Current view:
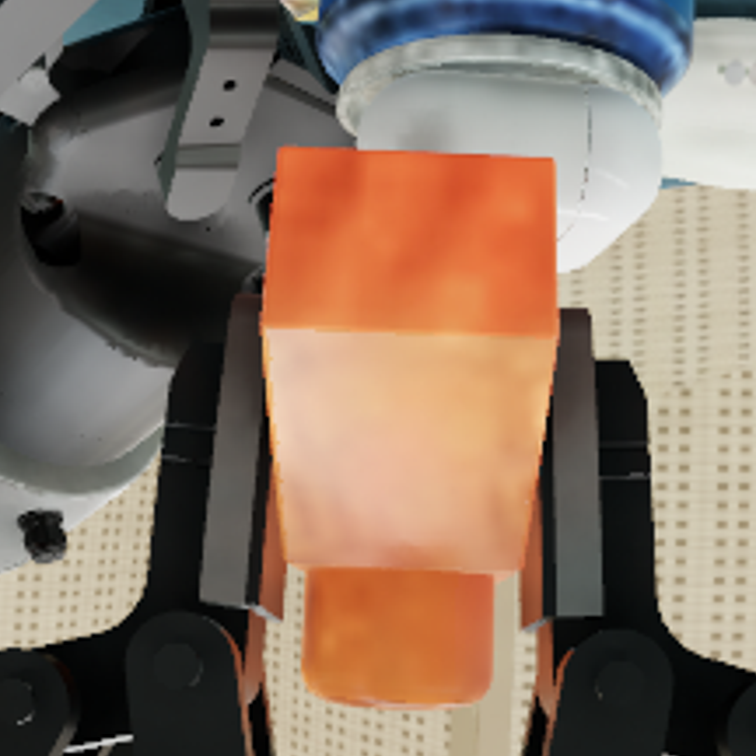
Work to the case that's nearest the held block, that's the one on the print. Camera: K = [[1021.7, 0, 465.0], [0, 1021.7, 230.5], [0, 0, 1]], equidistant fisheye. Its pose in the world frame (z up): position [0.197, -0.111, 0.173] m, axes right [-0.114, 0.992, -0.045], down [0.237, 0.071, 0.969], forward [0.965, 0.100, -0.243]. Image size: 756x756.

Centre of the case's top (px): (495, 246)
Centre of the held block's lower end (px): (414, 254)
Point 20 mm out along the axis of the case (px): (490, 373)
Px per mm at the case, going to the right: 6.4
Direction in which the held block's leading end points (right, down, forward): [0.02, -0.92, 0.38]
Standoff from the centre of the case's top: 7.2 mm
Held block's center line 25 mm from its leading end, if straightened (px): (404, 444)

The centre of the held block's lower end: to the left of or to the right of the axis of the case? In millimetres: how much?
Left, 11.5 mm

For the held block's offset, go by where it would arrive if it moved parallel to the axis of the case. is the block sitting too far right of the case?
no

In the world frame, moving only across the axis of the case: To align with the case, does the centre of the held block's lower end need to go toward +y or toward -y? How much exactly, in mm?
+y, 13.8 mm

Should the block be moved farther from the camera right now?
Yes

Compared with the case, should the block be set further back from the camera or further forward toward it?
Further back

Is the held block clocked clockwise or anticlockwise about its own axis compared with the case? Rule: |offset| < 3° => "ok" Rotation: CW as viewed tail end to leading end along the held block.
Anticlockwise

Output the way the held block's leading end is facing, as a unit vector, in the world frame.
[0.15, -0.01, -0.99]

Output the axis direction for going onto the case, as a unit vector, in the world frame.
[0.00, 0.00, -1.00]

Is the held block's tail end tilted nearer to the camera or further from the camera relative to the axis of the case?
Nearer

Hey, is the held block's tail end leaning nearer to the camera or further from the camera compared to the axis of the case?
Nearer

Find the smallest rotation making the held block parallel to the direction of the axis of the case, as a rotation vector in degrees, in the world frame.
[0, 9, 0]
